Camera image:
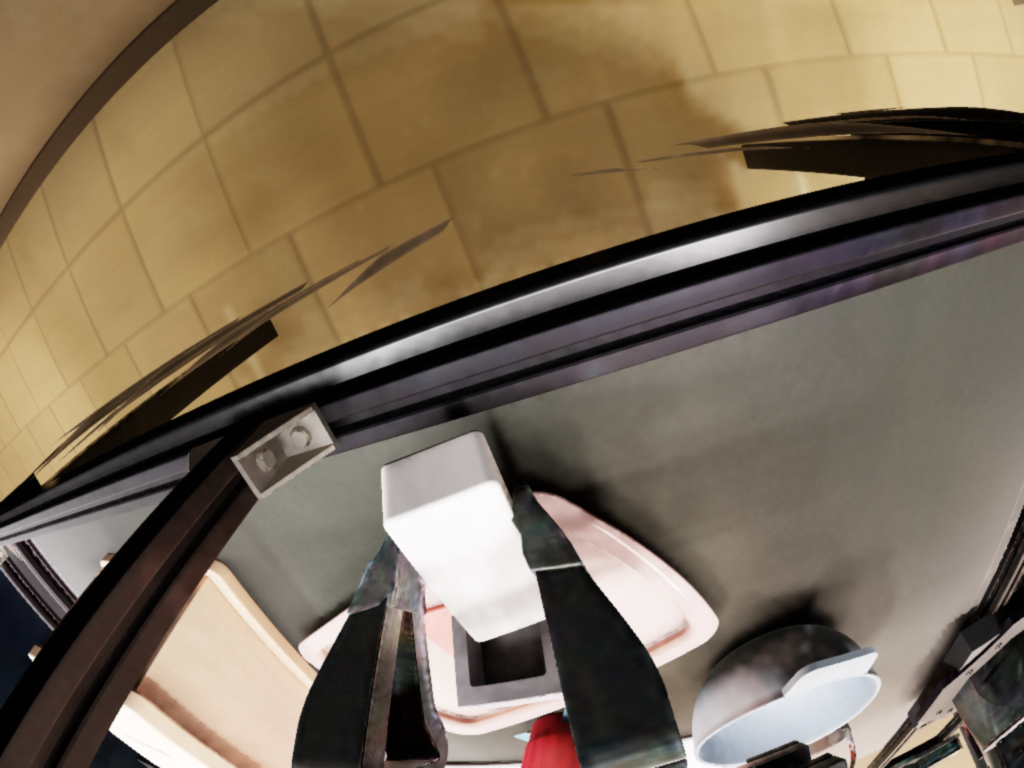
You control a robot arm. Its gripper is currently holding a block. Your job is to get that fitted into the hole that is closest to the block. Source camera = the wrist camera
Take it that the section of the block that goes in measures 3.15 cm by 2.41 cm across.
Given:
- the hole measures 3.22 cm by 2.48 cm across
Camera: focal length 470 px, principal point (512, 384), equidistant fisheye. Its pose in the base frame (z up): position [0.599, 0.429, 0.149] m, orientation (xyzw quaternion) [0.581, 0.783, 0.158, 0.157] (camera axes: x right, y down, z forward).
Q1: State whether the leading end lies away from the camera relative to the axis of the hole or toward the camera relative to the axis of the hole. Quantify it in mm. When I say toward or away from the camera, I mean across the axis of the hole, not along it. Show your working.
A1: Leading end at (510, 604), hole at (503, 650)
Gap along the axis ≈ 7.3 mm
Pushed straight in, it lands at (519, 607)
Its miss has a component of 1.9 px toward the camera
Scale that way ≈ 2.3 px/mm
Offset = 1.9 / 2.3 = 0.8 mm
Answer: Toward, 0.8 mm
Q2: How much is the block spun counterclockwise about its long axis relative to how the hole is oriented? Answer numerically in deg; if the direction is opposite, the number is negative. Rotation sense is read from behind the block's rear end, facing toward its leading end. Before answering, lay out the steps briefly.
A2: Across its leading end, its midline runs from (471, 617) to (549, 589)
Matched to the hole, that would run from (470, 609) to (551, 597)
So it's rolled about 14° counterclockwise
Answer: 14
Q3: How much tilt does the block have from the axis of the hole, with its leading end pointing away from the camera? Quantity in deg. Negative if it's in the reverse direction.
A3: 6
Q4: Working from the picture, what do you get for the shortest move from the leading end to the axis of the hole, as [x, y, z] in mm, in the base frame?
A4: [11.0, -2.3, 14.0]
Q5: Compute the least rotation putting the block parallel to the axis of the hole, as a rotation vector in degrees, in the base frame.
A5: [-5, 13, 13]
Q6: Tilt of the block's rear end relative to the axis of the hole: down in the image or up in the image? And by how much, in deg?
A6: Up, 18 degrees
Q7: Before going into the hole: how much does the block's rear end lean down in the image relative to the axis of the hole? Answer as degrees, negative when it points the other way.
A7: -18
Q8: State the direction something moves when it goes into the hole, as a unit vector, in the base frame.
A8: [0.64, 0.66, -0.39]
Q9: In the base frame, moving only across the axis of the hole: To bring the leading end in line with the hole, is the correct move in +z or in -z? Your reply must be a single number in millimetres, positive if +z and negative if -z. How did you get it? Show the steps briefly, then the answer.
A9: Move down in the image ≈ 17.9 mm, along [0.59, -0.09, 0.80]
Move away from the camera ≈ 0.8 mm, along [0.49, -0.74, -0.45]
z: 17.9 × 0.8 + 0.8 × -0.45 = 14.0 mm
Answer: 14.0
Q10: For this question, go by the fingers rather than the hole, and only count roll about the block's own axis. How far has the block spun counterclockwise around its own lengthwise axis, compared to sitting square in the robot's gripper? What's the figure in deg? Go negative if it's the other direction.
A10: 10
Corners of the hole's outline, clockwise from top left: (465, 627), (537, 611), (546, 674), (470, 687)
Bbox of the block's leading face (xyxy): [465, 564, 559, 644]
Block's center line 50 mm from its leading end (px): (462, 524)
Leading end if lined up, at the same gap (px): (493, 648)
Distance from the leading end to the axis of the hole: 17.9 mm
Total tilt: 19 degrees
